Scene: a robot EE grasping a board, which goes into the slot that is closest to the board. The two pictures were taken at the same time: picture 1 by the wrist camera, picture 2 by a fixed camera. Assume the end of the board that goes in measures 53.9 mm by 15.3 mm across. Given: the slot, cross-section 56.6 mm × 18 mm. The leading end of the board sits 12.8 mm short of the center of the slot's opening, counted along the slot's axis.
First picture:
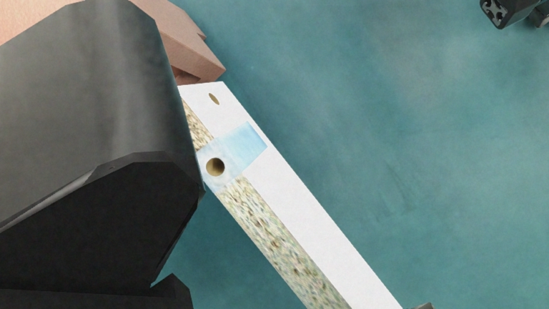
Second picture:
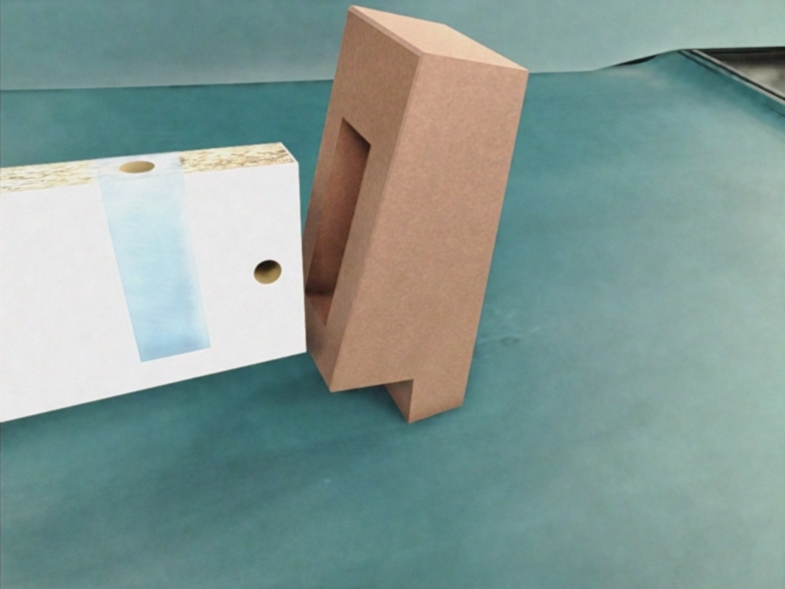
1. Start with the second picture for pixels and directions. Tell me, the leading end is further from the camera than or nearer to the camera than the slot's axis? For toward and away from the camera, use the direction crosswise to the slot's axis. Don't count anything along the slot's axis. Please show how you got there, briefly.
The second picture: leading end at x=294, y=252, slot at x=333, y=228
The first picture: leading end at x=190, y=93, slot at x=160, y=79
Let g be the gap along the axis, d the offset away from the second picture's camera, and s the offset downward in the second picture
s ≈ 6.5 mm
In the second picture it looks 10.3 mm out along the axis: 0.91 g + 0.42 d - 0.01 s = 10.3
In the first picture it looks 6.8 mm across the axis (right is positive): -0.64 d + 0.77 s = 6.8
Solving: g = 12.7 mm, d = -2.8 mm
Answer: Nearer

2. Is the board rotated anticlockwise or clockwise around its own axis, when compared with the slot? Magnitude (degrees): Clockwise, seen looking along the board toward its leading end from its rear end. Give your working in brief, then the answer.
Across its leading end, its midline runs from x=289, y=152 to x=298, y=336
Matched to the slot, that would run from x=292, y=157 to x=295, y=329
So it's rolled about 7° anticlockwise
Answer: 7 degrees anticlockwise

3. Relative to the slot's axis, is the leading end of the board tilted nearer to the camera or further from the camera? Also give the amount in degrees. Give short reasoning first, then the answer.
If it were straight, the board would be seen about 69° from end-on
It's seen about 77° from end-on
Its rear end leans 77 - 69 = 8° further from the camera, so its leading end points nearer to the camera
Answer: 8 degrees nearer

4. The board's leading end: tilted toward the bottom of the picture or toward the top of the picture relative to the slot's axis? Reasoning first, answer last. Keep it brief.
Leading end at x=294, y=252
50 mm back along its center line: x=83, y=287
If it were straight, that would be at x=78, y=258
The difference has a component of 30.2 px toward the bottom of the picture
At about 4.45 px/mm, that's 30.2 / 4.45 = 6.8 mm
Its rear end leans asin(6.8 / 50) = 8° that way, so its leading end points toward the top of the picture
Answer: Up
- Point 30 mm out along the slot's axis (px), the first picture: x=199, y=130
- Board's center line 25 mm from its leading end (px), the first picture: x=224, y=136
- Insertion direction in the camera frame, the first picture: [-0.62, -0.77, 0.13]
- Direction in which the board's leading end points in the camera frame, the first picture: [-0.62, -0.78, -0.06]
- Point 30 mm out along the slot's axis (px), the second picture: x=224, y=228
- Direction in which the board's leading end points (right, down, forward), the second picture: [0.91, -0.19, 0.37]
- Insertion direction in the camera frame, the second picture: [0.86, -0.06, 0.51]
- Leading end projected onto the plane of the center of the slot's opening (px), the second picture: x=338, y=251
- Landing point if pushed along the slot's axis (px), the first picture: x=173, y=72
